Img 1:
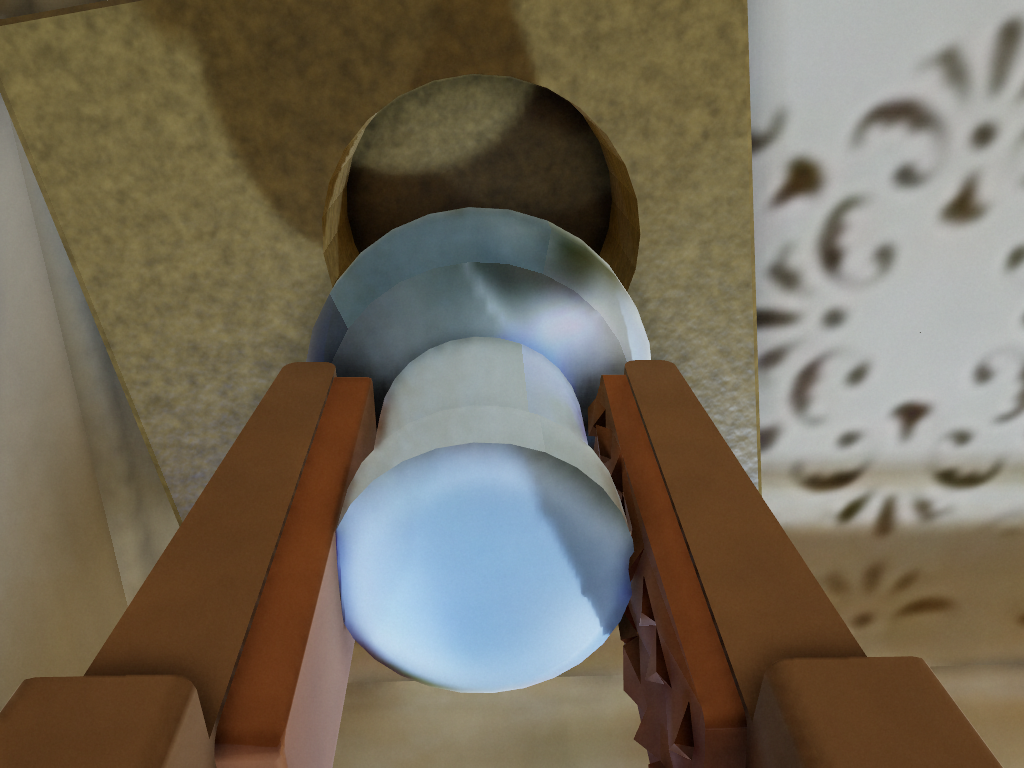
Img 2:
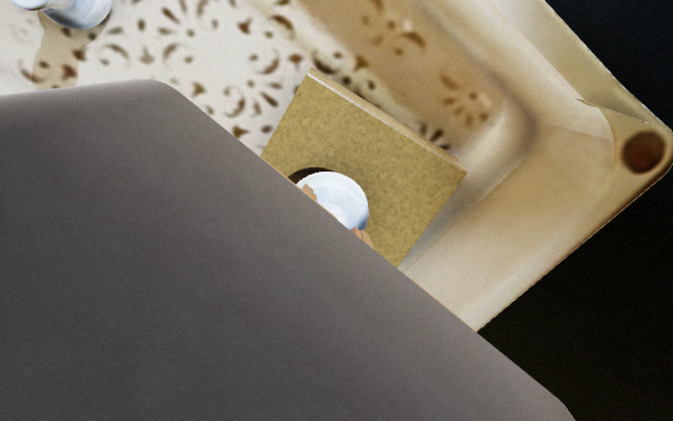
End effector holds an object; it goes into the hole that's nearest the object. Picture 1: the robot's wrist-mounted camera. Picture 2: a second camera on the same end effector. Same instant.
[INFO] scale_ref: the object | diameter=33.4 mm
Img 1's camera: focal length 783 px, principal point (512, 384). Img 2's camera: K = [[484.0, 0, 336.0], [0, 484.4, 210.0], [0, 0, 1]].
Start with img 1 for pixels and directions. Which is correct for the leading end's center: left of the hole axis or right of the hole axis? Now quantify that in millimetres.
0.9 mm left
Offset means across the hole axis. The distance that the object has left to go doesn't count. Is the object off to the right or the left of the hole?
It's off to the left.
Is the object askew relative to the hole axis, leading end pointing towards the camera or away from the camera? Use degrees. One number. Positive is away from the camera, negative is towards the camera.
+1
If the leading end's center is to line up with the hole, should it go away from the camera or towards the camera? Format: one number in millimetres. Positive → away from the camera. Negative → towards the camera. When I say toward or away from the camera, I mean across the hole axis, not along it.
-8.4
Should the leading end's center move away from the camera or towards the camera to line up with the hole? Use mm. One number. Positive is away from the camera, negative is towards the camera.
-8.4
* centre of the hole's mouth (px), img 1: (482, 244)
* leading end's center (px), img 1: (480, 373)
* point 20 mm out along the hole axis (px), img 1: (486, 297)
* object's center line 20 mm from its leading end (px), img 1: (481, 473)
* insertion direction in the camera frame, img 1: [-0.05, -0.42, 0.91]
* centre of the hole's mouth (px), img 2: (316, 207)
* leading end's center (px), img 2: (327, 210)
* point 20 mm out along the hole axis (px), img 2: (312, 225)
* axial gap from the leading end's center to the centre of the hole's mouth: 18.8 mm
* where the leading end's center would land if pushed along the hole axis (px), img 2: (329, 194)
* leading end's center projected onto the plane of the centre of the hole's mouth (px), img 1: (478, 311)
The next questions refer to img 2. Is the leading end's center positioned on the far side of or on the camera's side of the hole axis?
camera's side
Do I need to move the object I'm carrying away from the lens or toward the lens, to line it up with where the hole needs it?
I need to move it away from the lens.
